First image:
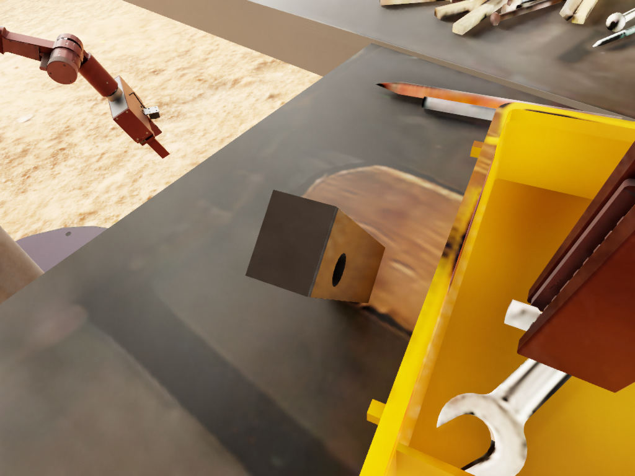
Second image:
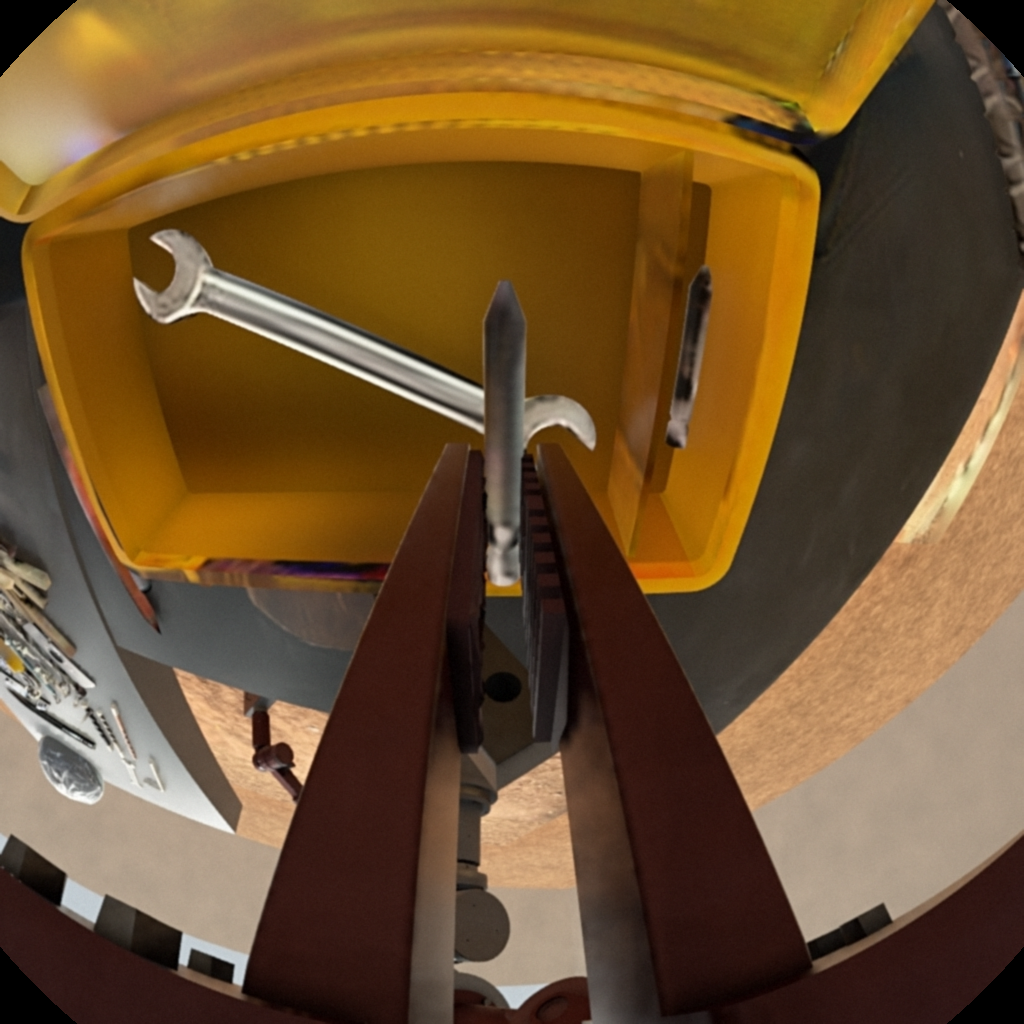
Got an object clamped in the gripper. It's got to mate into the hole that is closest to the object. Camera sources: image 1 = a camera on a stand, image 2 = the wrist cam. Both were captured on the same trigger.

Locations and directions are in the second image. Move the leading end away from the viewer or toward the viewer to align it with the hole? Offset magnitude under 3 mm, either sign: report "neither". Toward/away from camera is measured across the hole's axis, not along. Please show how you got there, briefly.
The second image: leading end at [503, 576], hole at [503, 686]
The first image: leading end at [507, 311], hole at [339, 269]
Let g be the gap along the axis, d the offset away from the second image's camera, and s the offset to the right in the second image
s ≈ 0.1 mm
In the second image it looks 20.9 mm out along the axis: 0.56 g + 0.83 d = 20.9
In the first image it looks 42.3 mm out along the axis: 0.96 g + 0.22 d - 0.15 s = 42.3
Solving: g = 45.3 mm, d = -5.4 mm
Answer: Away
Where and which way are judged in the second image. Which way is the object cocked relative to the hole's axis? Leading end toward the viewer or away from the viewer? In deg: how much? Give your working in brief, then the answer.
Leading end at [503, 576]
50 mm back along its center line: [505, 301]
If it were straight, that would be at [505, 303]
The difference has a component of 3.1 px away from the viewer
At about 1.04 px/mm, that's 3.1 / 1.04 = 3.0 mm
Its rear end leans asin(3.0 / 50) = 3° that way, so its leading end points toward the viewer
Answer: Toward, 3 deg
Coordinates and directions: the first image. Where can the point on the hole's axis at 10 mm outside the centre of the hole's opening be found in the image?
[372, 280]
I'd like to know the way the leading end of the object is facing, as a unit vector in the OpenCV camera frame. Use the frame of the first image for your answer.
[-0.91, -0.31, 0.28]
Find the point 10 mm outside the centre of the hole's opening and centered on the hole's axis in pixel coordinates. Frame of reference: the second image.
[503, 665]
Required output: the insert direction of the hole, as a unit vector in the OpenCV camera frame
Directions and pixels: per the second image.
[-0.01, 0.82, 0.57]
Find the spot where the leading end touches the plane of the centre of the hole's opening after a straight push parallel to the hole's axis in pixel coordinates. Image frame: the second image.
[503, 702]
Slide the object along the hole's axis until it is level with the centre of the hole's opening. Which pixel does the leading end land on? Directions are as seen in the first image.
[338, 259]
